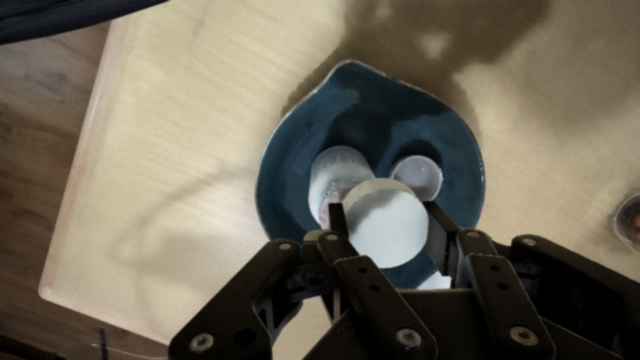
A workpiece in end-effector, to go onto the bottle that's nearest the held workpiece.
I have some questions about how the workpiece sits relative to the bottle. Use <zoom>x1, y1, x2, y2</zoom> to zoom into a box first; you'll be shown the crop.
<zoom>280, 90, 470, 280</zoom>
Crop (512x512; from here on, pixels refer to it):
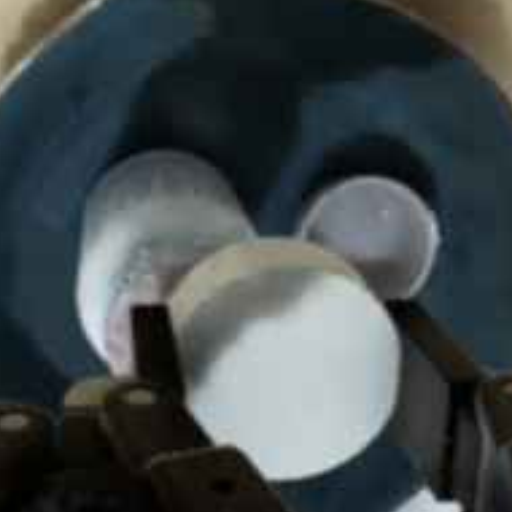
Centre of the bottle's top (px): (185, 338)
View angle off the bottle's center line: 25°
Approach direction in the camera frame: [0.00, -0.32, 0.95]
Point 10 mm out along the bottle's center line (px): (189, 358)
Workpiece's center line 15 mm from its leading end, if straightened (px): (282, 375)
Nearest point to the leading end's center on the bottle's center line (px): (193, 378)
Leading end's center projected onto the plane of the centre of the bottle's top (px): (253, 304)

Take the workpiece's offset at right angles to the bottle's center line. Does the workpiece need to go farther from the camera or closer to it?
Farther from the camera, by 3.7 mm.

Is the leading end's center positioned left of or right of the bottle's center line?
Right

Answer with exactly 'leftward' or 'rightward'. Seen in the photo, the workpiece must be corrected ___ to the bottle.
leftward
